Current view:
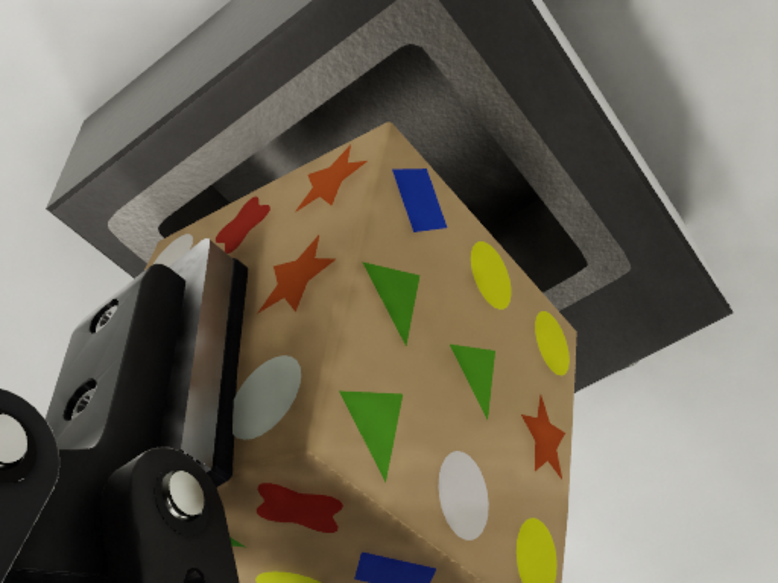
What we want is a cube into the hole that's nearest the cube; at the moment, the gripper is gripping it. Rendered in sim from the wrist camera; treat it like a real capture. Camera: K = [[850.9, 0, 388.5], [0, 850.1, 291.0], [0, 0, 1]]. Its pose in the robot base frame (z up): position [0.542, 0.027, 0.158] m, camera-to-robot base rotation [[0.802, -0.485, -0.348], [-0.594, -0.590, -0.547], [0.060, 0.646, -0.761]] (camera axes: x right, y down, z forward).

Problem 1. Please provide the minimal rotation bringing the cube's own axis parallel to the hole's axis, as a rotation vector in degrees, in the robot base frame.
[-1, 16, 0]
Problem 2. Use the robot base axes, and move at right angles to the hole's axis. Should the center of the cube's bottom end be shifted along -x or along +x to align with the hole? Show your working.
Move right ≈ 2.8 mm, along [0.83, -0.56, 0.00]
Move to the far side ≈ 0.8 mm, along [-0.56, -0.83, 0.00]
x: 2.8 × 0.83 + 0.8 × -0.56 = 1.9 mm
So: +x
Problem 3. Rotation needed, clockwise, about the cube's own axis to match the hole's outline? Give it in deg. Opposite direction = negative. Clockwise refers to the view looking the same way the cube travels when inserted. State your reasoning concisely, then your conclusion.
Across its leading end, its midline runs from [260, 183] to [453, 363]
Matched to the hole, that would run from [262, 182] to [450, 364]
So it's rolled about 1° counterclockwise
So: 1
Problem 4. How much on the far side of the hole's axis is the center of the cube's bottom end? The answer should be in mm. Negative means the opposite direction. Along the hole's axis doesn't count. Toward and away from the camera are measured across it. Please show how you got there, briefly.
Leading end at [366, 282], hole at [379, 247]
Gap along the axis ≈ 10.7 mm
Pushed straight in, it lands at [363, 245]
Its miss has a component of 3.3 px to the near side
Scale that way ≈ 4.28 px/mm
Offset = 3.3 / 4.28 = 0.8 mm
So: -0.8
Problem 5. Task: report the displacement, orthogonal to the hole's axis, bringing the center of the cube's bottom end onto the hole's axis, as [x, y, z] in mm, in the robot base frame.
[1.9, -2.2, 0.0]
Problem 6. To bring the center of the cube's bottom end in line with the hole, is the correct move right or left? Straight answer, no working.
right
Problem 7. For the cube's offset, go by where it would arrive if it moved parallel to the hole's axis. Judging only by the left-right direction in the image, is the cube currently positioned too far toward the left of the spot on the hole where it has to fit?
Yes
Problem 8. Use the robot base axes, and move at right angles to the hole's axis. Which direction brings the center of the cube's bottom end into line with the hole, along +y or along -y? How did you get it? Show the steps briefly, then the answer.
Move right ≈ 2.8 mm, along [0.83, -0.56, 0.00]
Move to the far side ≈ 0.8 mm, along [-0.56, -0.83, 0.00]
y: 2.8 × -0.56 + 0.8 × -0.83 = -2.2 mm
So: -y
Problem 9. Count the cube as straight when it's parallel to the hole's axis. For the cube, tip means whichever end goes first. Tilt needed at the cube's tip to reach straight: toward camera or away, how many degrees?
Away, 10°
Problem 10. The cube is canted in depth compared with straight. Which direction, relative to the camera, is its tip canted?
Toward the camera
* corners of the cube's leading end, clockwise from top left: [155, 239], [391, 114], [577, 325], [349, 394]
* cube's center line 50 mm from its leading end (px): [301, 553]
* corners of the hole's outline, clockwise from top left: [149, 228], [416, 35], [591, 265], [352, 399]
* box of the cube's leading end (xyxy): [155, 114, 577, 394]
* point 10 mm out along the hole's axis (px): [381, 281]
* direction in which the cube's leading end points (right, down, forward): [0.16, -0.76, 0.63]
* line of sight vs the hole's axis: 37°
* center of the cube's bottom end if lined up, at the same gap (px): [382, 284]
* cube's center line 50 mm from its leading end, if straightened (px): [381, 524]
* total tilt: 16°
